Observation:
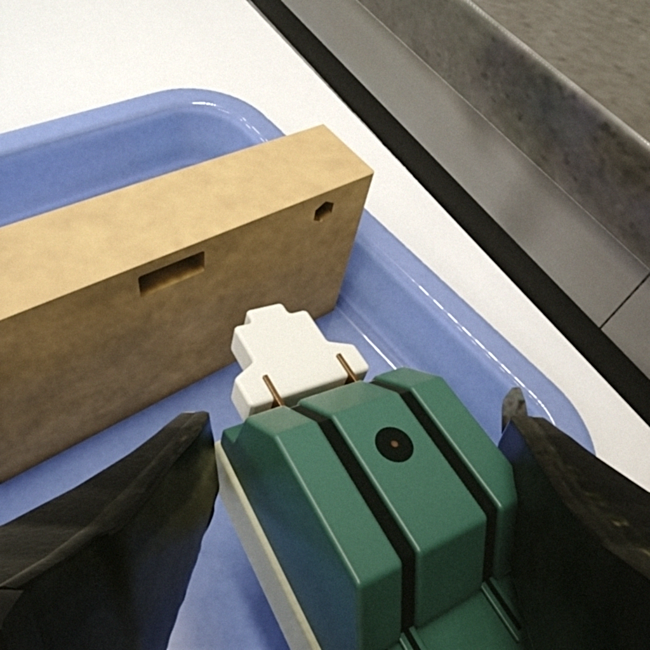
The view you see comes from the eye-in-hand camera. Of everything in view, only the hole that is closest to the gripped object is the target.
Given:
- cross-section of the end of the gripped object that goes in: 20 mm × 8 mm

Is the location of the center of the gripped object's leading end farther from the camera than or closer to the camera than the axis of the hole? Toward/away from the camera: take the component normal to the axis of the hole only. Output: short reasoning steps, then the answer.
Leading end at [261, 317], hole at [172, 273]
Gap along the axis ≈ 35.2 mm
Pushed straight in, it lands at [189, 229]
Its miss has a component of 26.0 px closer to the camera
Scale that way ≈ 2.19 px/mm
Offset = 26.0 / 2.19 = 11.9 mm
Final answer: Closer
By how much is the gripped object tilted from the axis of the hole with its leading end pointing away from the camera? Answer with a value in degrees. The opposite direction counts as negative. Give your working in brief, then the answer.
If it were straight, the gripped object would be seen about 63° from end-on
It's seen about 55° from end-on
Its back end leans 63 - 55 = 8° closer to the camera, so its leading end points farther from the camera
Final answer: +8
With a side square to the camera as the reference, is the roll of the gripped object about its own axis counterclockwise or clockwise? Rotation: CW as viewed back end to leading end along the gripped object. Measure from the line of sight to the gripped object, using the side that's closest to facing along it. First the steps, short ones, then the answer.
Across its leading end, its midline runs from [243, 321] to [278, 313]
Square to the camera, that would run from [244, 327] to [278, 306]
So it's rolled about 30° clockwise
Final answer: Clockwise
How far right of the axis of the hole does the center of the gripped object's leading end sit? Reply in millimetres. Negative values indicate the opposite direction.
+11.5
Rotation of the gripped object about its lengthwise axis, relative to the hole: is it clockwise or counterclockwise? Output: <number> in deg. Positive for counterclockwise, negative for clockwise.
-8
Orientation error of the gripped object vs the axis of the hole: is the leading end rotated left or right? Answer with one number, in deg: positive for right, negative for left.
+6
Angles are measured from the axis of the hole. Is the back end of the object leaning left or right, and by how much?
Left, 6°
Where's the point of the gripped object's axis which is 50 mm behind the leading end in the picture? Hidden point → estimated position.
[365, 484]
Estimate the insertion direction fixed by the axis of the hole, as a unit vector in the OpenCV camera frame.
[-0.61, -0.69, 0.39]
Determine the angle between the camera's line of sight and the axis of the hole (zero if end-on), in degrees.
54 degrees
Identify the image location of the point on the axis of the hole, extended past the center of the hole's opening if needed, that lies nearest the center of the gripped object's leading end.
[238, 360]
